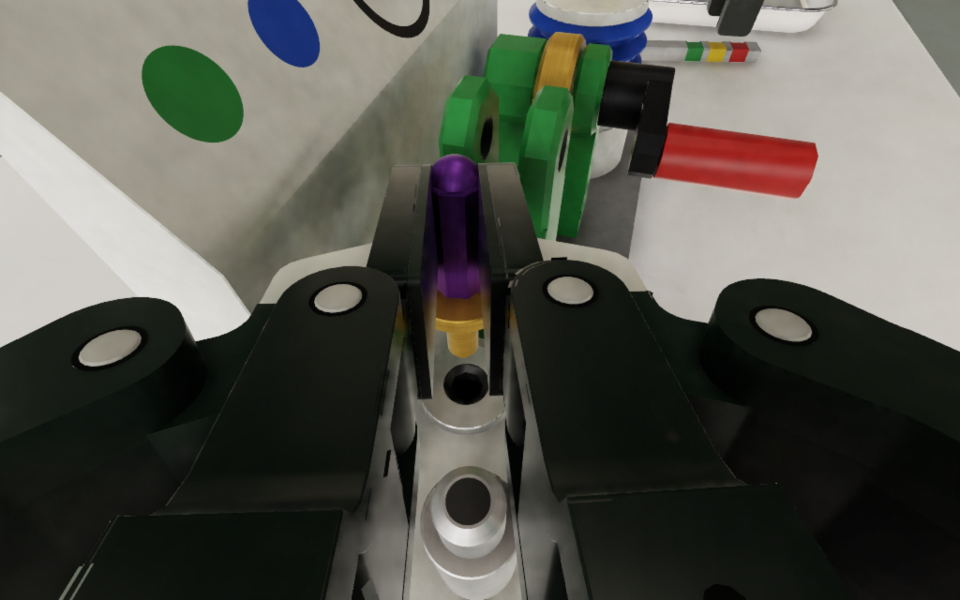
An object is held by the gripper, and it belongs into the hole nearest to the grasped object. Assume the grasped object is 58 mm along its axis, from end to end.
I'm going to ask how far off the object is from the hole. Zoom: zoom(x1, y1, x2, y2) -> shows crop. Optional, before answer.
zoom(390, 240, 560, 410)
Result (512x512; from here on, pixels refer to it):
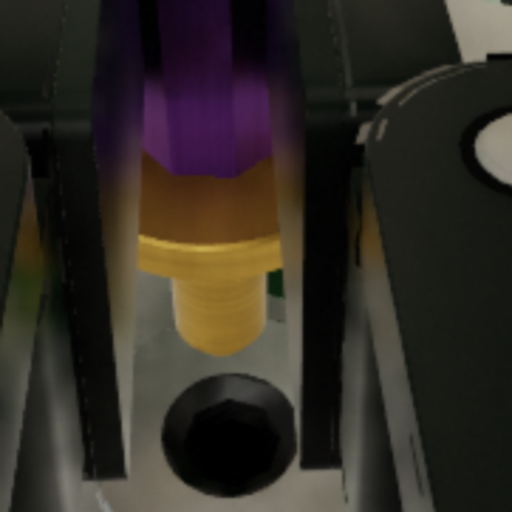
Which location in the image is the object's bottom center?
(221, 334)
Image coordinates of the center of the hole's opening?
(230, 433)
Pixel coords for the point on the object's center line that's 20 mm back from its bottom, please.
(214, 189)
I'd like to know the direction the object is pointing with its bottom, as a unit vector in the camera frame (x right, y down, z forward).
[0.00, 0.65, 0.76]
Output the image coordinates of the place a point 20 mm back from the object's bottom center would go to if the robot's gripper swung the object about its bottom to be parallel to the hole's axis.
(207, 197)
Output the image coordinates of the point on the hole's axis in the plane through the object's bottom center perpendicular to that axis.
(226, 388)
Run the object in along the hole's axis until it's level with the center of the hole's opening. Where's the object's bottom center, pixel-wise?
(226, 381)
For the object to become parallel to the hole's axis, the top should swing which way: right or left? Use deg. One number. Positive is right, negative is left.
-2
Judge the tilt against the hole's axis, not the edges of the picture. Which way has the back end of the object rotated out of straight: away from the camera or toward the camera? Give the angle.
Away from the camera, 2°
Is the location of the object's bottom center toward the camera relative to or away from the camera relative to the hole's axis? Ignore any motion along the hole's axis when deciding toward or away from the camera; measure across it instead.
away
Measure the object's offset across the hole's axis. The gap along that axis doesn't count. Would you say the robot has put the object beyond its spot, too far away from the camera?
Yes
